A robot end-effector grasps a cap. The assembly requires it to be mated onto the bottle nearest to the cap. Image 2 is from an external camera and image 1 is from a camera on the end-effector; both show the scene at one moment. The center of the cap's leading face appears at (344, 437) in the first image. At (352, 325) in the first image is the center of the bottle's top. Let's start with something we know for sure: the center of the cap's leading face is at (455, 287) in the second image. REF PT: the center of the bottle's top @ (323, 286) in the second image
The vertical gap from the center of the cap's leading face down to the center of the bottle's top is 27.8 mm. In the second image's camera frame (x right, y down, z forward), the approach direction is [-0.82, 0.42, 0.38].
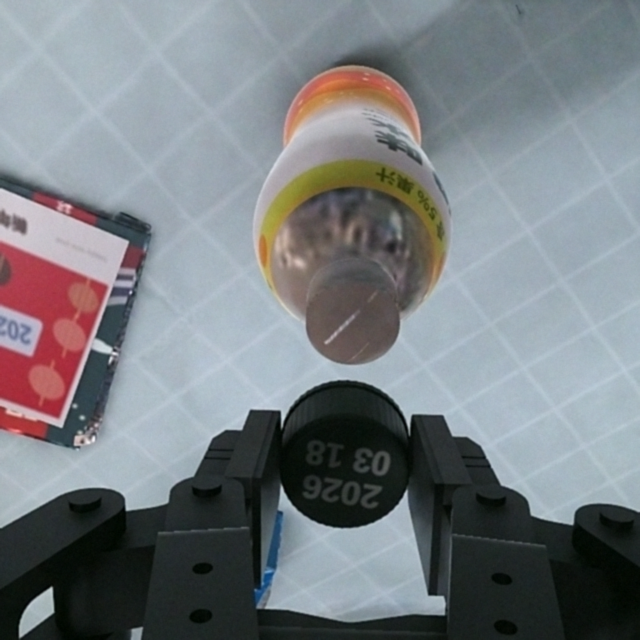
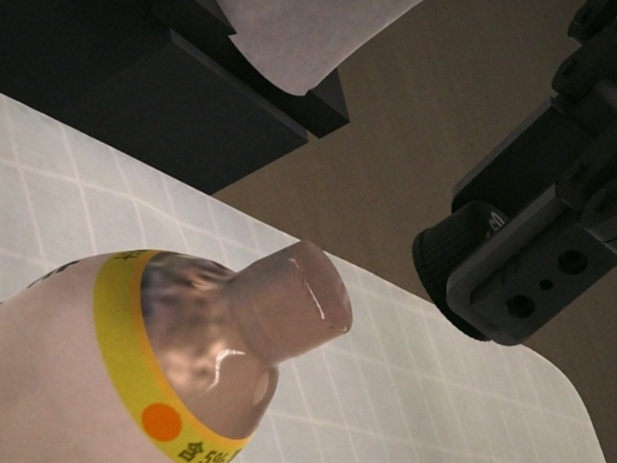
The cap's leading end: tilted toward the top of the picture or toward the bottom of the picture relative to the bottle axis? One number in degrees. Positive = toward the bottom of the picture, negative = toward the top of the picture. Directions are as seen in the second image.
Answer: +9
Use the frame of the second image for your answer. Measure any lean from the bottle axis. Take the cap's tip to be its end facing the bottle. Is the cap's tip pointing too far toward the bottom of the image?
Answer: Yes
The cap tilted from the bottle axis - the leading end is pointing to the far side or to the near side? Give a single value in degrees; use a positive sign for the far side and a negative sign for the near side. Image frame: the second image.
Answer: +6
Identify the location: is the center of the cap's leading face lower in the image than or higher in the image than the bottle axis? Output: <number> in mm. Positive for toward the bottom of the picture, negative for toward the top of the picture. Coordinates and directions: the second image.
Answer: +14
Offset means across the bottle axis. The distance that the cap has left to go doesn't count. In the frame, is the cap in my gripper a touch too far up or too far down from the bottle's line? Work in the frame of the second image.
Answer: down
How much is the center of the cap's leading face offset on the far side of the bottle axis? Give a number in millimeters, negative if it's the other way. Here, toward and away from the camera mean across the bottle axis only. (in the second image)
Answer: +6
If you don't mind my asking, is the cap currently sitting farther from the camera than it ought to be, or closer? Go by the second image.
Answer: farther
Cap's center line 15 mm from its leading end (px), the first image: (344, 471)
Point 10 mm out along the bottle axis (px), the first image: (353, 345)
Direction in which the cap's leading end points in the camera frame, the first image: [0.04, -0.32, 0.95]
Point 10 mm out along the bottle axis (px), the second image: (358, 269)
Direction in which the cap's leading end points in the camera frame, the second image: [-0.70, 0.55, 0.46]
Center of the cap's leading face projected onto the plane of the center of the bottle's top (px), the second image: (357, 333)
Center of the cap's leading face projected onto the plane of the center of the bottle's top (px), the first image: (345, 372)
